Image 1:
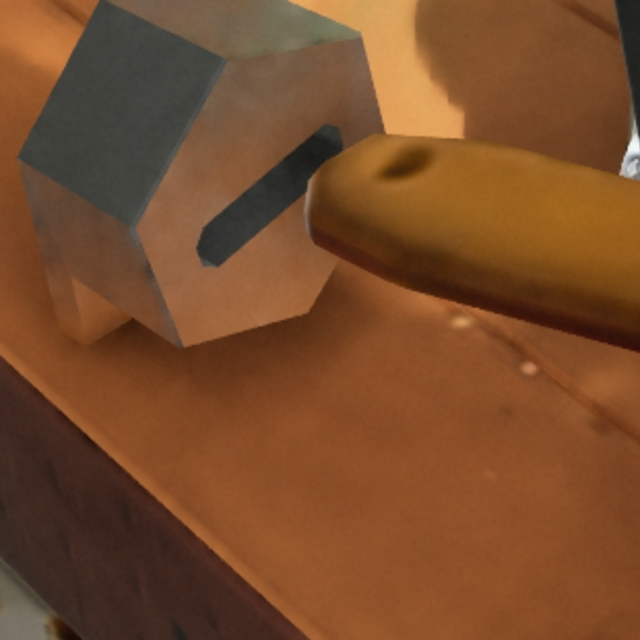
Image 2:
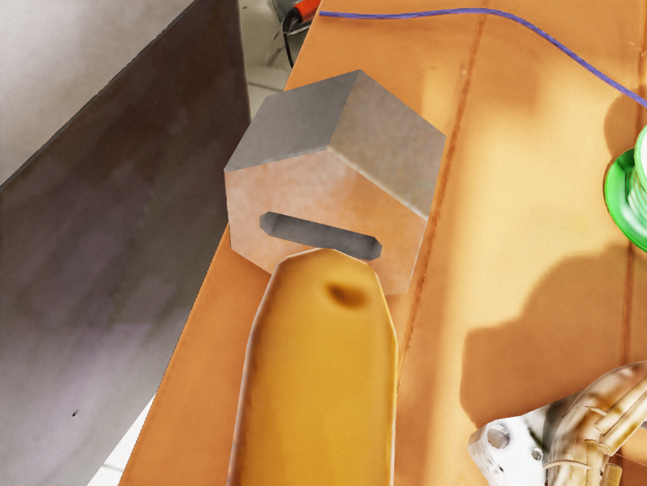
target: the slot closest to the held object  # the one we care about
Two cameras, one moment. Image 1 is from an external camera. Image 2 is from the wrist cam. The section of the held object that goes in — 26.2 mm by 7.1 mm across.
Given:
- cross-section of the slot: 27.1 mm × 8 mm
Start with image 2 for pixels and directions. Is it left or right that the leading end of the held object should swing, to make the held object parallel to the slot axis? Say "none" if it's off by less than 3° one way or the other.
Right
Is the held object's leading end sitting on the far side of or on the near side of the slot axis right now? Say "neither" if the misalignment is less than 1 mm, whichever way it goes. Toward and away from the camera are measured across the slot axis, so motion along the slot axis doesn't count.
Near side
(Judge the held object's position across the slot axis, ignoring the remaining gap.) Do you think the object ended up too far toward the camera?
Yes
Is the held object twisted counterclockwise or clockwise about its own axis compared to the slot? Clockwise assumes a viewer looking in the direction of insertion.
Clockwise
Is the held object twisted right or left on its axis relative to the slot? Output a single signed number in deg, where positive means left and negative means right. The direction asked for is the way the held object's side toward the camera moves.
-10
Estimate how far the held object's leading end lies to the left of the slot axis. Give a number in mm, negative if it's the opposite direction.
-4.7
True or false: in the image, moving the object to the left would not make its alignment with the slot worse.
True
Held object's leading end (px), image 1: [325, 172]
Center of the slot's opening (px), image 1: [270, 196]
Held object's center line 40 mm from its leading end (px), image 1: [586, 255]
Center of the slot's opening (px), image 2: [319, 236]
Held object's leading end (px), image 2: [336, 255]
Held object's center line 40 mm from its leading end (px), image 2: [311, 447]
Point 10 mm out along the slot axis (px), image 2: [306, 271]
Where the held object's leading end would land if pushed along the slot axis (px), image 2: [344, 231]
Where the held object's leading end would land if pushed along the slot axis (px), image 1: [293, 155]
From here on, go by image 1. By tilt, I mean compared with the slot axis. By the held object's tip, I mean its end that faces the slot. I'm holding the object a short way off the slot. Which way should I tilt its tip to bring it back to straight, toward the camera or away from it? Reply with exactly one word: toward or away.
away
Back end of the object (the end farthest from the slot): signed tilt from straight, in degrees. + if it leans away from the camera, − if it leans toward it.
4°
